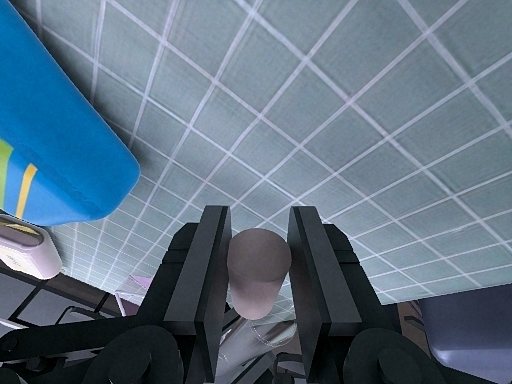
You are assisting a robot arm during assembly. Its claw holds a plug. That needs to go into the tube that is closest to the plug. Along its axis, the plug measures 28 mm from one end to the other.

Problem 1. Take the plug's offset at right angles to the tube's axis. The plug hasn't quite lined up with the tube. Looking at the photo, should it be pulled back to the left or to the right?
It should be pulled back to the right.
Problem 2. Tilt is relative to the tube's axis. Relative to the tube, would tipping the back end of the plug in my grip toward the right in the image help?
Yes
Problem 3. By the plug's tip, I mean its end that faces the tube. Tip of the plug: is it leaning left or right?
Right.
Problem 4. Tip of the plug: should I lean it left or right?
Left.
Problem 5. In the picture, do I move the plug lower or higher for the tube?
Move it lower in the picture.
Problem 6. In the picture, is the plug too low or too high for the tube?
It's too high in the picture.
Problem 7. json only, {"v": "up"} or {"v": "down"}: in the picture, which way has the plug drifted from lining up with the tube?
{"v": "up"}
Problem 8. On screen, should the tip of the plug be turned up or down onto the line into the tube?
up
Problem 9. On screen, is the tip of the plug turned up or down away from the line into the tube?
down
